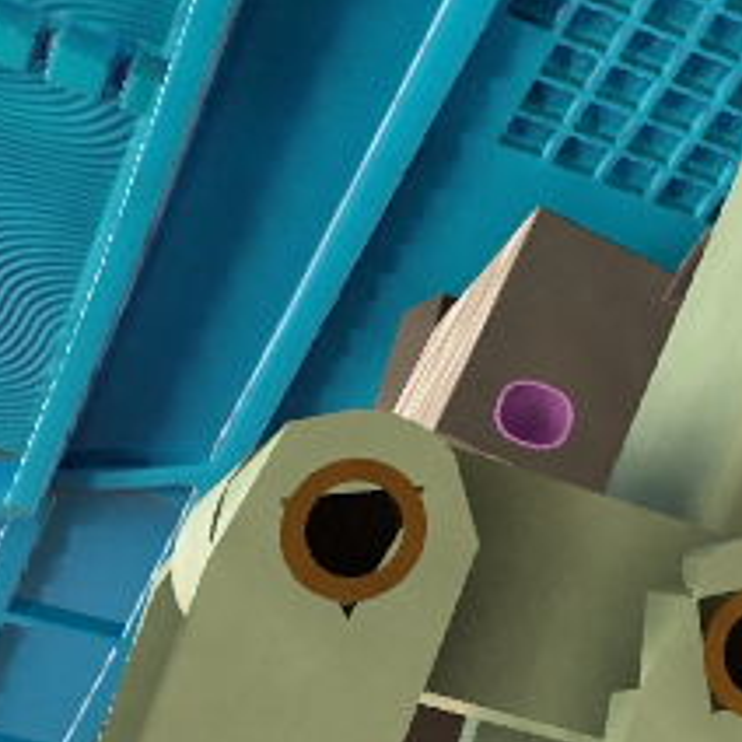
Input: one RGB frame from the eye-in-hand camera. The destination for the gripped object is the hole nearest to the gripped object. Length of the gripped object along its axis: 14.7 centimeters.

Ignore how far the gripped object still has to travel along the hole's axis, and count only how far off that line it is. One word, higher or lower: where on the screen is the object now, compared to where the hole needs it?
higher

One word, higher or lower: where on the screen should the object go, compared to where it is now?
lower

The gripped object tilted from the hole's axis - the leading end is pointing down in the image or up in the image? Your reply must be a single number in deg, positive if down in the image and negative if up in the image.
-1.2
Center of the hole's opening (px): [534, 414]
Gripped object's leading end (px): [665, 302]
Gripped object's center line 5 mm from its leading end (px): [681, 289]
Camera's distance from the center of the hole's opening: 21.3 cm
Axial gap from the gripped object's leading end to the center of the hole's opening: 31.3 mm
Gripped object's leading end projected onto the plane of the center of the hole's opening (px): [576, 378]
